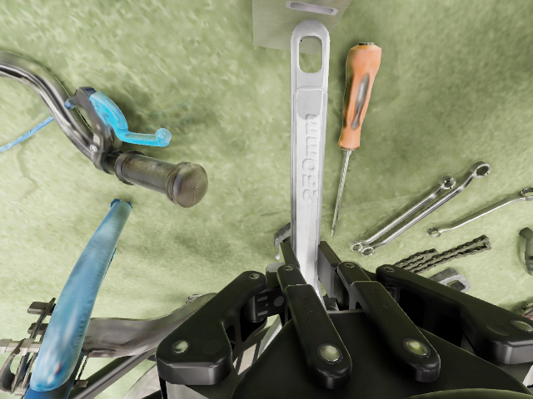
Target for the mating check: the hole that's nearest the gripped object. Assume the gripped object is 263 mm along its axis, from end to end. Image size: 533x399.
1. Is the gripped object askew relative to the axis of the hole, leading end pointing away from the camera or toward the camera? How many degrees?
3° away
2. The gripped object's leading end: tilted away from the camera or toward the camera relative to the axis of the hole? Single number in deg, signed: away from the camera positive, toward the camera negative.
3
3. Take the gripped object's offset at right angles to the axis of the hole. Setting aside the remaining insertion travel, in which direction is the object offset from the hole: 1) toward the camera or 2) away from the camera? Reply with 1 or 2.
2
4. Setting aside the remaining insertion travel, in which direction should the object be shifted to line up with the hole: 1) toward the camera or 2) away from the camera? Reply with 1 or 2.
1
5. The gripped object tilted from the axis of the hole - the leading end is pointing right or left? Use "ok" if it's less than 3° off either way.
Left
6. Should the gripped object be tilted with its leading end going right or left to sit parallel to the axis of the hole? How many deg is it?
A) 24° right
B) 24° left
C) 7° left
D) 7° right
D
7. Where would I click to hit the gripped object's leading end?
[310, 20]
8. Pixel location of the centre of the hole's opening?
[311, 8]
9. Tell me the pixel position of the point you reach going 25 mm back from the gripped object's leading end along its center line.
[309, 64]
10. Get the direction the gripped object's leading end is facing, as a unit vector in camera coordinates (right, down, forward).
[0.00, -0.99, -0.14]
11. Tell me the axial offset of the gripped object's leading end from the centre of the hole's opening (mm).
4.2
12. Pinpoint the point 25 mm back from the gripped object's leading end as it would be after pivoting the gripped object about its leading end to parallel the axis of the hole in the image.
[303, 65]
